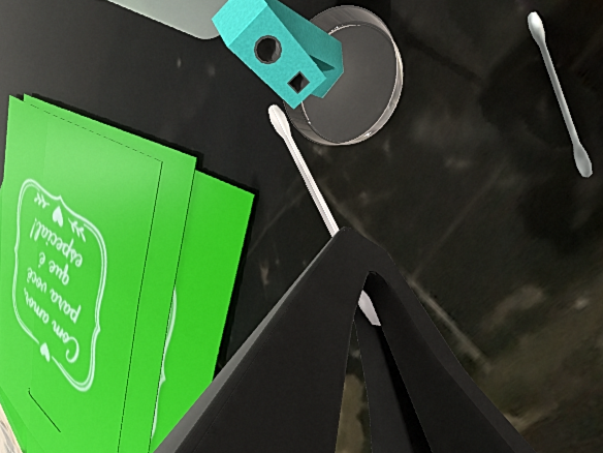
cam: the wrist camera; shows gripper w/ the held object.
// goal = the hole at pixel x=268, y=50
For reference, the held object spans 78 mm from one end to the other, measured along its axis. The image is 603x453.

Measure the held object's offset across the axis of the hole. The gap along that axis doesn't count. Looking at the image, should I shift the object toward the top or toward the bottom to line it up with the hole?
Shift it toward the top of the image.

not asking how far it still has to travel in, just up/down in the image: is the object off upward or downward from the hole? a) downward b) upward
a

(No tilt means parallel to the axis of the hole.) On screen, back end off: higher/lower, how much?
Lower, 3°

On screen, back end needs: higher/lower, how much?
Higher, 3°

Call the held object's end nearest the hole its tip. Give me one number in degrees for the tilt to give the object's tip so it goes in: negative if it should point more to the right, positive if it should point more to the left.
+2°

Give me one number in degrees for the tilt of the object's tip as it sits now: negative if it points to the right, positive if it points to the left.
-2°

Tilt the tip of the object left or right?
Left

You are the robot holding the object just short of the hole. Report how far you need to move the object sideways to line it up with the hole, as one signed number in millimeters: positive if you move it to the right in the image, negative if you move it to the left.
+8.4 mm

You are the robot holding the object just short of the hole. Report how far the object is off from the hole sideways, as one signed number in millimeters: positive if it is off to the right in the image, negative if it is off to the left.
-8.4 mm
